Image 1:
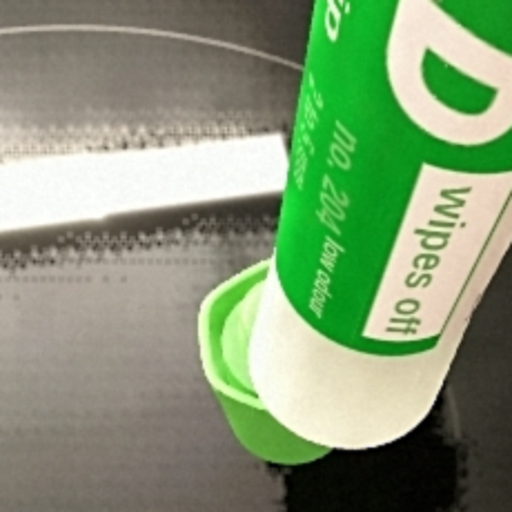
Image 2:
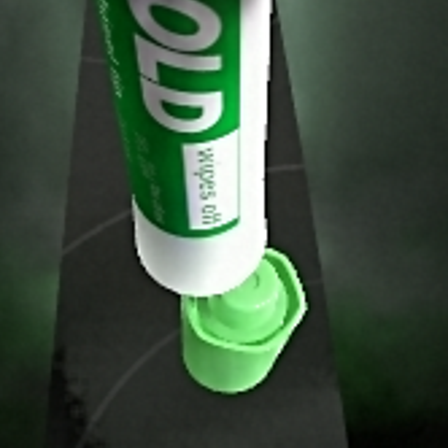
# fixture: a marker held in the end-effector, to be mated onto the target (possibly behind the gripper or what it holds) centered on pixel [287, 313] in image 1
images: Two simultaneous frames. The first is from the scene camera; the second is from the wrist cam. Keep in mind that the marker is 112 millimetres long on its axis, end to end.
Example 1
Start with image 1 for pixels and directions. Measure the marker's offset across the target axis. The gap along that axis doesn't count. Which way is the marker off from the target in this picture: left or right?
right
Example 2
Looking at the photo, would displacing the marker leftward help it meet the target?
Yes
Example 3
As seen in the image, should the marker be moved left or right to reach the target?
Left
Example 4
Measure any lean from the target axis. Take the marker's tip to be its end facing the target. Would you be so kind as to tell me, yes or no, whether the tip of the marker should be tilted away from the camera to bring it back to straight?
Yes
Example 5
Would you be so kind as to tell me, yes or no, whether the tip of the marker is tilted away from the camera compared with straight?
No
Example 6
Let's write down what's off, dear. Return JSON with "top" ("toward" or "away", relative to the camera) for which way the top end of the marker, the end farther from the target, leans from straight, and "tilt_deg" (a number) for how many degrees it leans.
{"top": "away", "tilt_deg": 3}
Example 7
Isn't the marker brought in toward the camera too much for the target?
Yes
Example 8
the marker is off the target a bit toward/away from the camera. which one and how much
toward, 7 mm
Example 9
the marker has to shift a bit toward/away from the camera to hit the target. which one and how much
away, 7 mm
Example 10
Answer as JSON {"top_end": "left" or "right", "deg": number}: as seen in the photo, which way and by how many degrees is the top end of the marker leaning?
{"top_end": "right", "deg": 7}
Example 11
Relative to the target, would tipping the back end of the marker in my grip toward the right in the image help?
No
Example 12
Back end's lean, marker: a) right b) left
a
